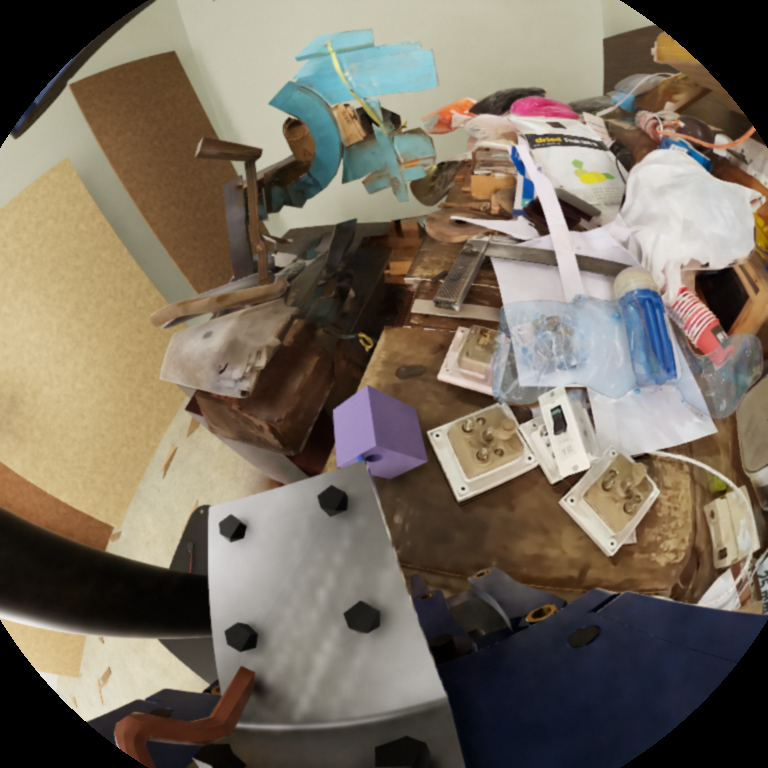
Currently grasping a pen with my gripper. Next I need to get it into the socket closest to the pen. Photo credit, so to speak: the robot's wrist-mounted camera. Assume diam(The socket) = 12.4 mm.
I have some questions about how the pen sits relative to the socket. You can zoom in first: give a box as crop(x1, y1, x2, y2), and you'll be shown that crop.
crop(300, 400, 400, 500)
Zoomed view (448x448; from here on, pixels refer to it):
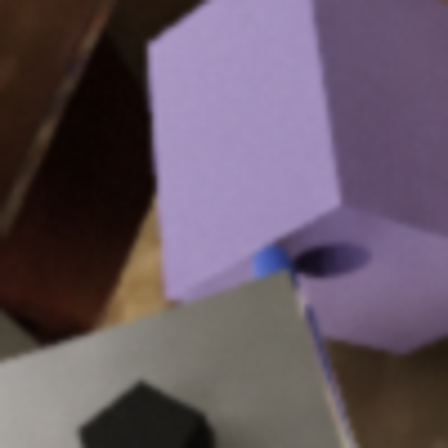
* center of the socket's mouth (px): (331, 260)
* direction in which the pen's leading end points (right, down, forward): [-0.27, -0.62, 0.74]
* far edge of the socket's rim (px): (332, 276)
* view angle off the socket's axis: 66 degrees
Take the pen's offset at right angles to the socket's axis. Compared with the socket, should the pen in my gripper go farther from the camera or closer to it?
It should go farther from the camera.
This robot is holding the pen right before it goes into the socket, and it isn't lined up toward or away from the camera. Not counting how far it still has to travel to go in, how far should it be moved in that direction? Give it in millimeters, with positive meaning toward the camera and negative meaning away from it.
-9.0 mm
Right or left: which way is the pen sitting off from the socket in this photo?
left
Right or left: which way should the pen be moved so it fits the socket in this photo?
right
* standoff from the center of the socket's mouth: 1.8 mm
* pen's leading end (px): (269, 255)
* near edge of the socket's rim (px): (330, 243)
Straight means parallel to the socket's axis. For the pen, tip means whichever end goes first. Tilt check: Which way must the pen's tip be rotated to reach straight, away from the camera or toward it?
The tip must be rotated 12° toward the camera.
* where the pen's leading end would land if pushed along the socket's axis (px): (267, 244)
